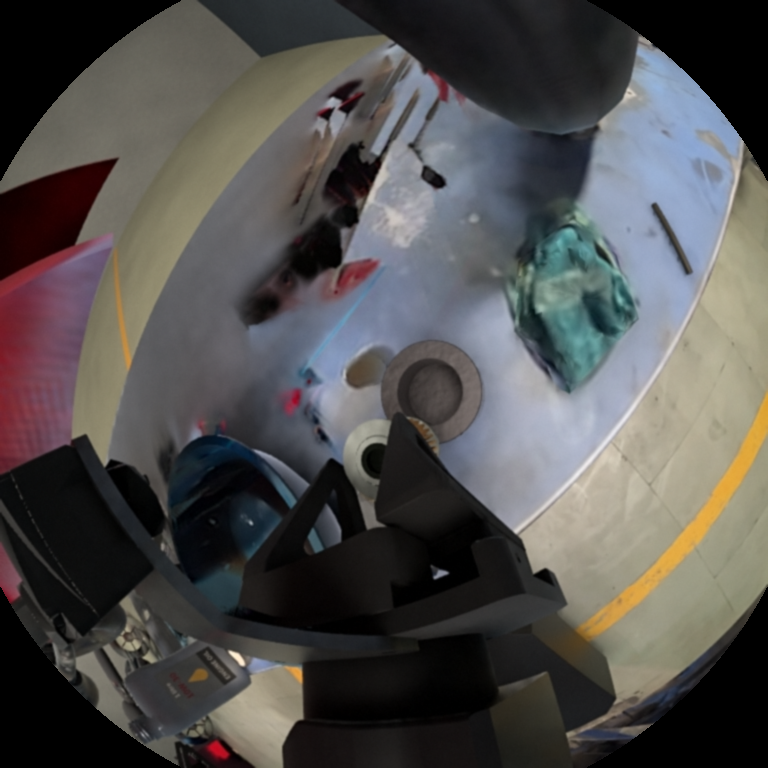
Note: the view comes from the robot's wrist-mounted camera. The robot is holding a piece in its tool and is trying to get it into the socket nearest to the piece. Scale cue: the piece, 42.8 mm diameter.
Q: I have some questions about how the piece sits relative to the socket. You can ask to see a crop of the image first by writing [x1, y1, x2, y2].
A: [260, 320, 530, 590]
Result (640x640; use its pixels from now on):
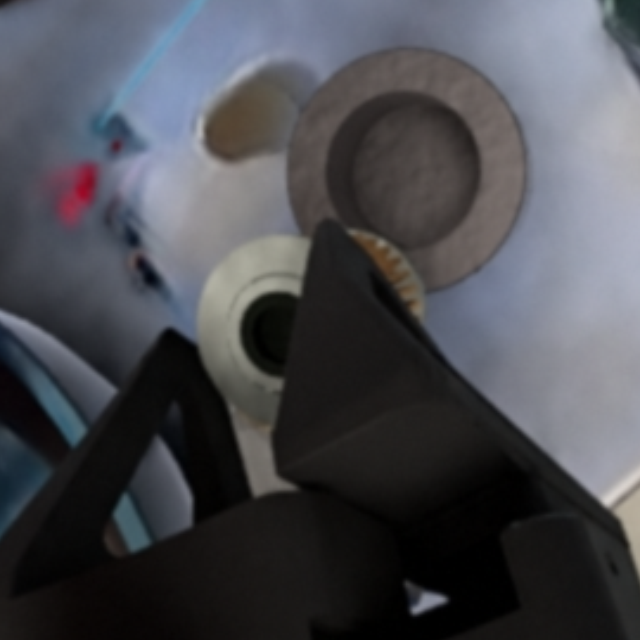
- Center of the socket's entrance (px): (401, 170)
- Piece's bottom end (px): (350, 306)
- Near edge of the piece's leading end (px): (426, 299)
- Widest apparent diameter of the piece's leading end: 154 px
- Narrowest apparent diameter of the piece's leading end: 146 px
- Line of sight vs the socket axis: 15 degrees
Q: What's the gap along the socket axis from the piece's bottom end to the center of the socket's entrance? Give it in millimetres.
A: Unclear when looking along the axis: about 0 to 8 mm. A side view would settle it.
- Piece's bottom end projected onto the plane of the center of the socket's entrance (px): (352, 305)
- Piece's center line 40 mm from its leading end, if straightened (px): (294, 327)
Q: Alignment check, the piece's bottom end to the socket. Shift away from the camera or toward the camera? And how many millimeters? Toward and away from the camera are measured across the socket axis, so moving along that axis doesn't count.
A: Toward, 18.2 mm
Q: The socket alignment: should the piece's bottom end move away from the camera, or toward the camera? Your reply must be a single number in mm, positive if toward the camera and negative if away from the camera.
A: 18.2
